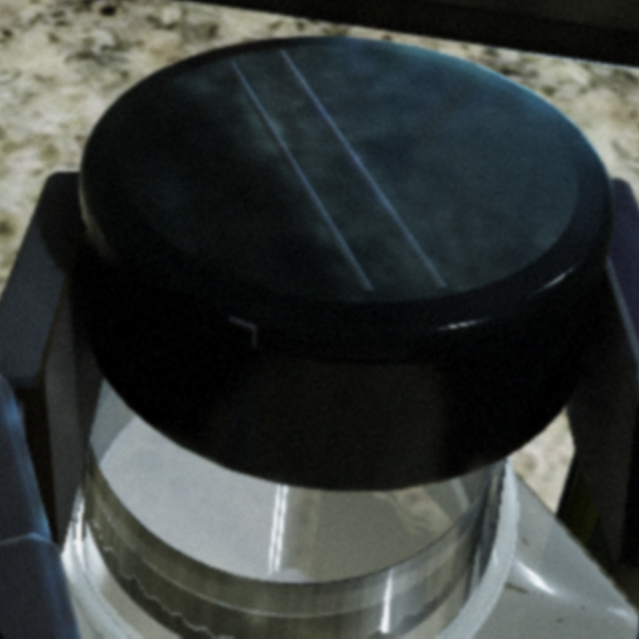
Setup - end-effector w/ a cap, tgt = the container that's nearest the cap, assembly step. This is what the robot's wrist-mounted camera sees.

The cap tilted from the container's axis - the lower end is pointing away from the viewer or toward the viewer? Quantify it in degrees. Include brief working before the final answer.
Lower end at (335, 302)
10 mm back along its center line: (341, 228)
If it were straight, that would be at (341, 238)
The difference has a component of 10.8 px away from the viewer
At about 6.81 px/mm, that's 10.8 / 6.81 = 1.6 mm
Its back end leans asin(1.6 / 10) = 9° that way, so its lower end points toward the viewer
Final answer: toward, 9°
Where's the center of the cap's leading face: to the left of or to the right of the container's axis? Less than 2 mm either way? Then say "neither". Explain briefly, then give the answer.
Lower end at (335, 302), container at (292, 389)
Gap along the axis ≈ 8.9 mm
Pushed straight on, it lands at (329, 354)
Its miss has a component of 33.1 px to the right
Scale that way ≈ 8.85 px/mm
Offset = 33.1 / 8.85 = 3.7 mm
Final answer: right
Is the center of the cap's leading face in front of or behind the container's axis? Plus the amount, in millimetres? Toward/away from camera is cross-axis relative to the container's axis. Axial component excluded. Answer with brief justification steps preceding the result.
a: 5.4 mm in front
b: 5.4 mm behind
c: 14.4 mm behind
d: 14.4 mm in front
Lower end at (335, 302), container at (292, 389)
Gap along the axis ≈ 8.9 mm
Pushed straight on, it lands at (329, 354)
Its miss has a component of 38.8 px away from the viewer
Scale that way ≈ 7.15 px/mm
Offset = 38.8 / 7.15 = 5.4 mm
Final answer: b
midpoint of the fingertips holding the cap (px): (334, 233)
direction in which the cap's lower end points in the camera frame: [-0.05, 0.87, 0.49]
